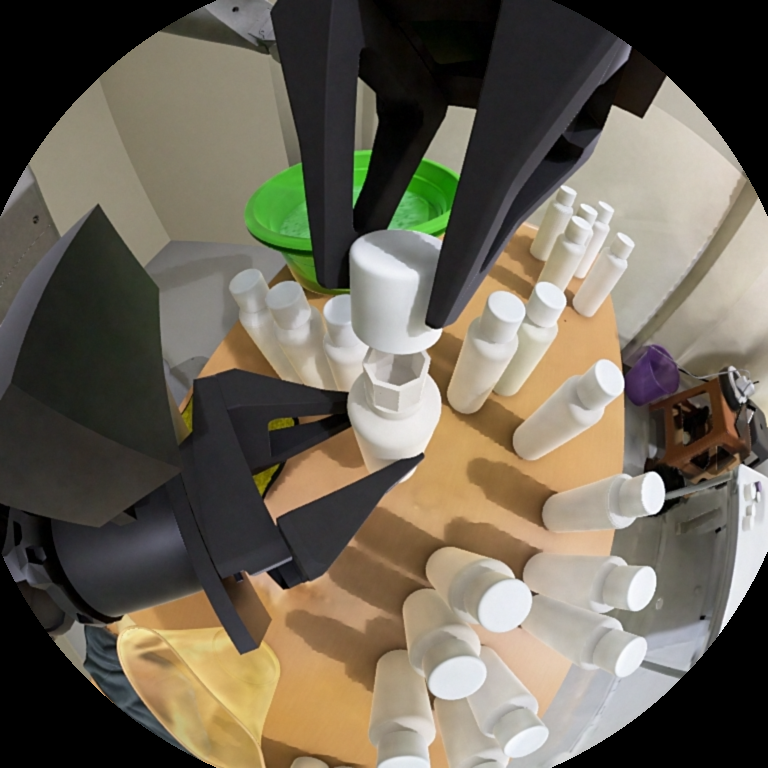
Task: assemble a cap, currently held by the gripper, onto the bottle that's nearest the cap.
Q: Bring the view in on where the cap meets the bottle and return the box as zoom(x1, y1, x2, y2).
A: zoom(260, 220, 480, 440)
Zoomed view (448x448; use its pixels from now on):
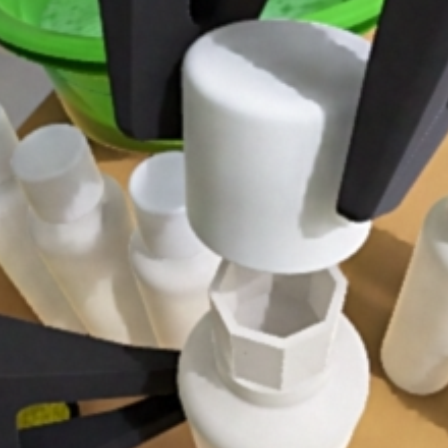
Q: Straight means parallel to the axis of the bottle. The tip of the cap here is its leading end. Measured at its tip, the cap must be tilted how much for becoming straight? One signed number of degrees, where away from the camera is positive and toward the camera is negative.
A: +10°
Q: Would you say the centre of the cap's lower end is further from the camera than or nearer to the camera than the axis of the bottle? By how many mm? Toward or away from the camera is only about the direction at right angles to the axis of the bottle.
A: further, 6.5 mm
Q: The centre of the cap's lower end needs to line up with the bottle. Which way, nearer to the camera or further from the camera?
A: nearer
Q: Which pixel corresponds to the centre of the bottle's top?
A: (277, 285)
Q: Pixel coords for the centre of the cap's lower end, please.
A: (278, 208)
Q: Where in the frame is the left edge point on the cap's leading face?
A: (186, 202)
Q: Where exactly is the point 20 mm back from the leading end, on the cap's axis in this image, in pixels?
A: (291, 78)
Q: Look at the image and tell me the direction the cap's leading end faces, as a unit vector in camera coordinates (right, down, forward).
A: [-0.04, 0.61, 0.79]
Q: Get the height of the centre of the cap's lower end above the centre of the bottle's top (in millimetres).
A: 9.4 mm
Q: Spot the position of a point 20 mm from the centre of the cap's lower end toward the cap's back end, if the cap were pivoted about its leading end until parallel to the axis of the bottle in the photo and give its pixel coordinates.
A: (281, 93)
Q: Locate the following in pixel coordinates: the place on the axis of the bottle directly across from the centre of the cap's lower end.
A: (278, 246)
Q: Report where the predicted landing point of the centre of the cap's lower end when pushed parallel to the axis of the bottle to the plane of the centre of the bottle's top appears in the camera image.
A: (277, 248)
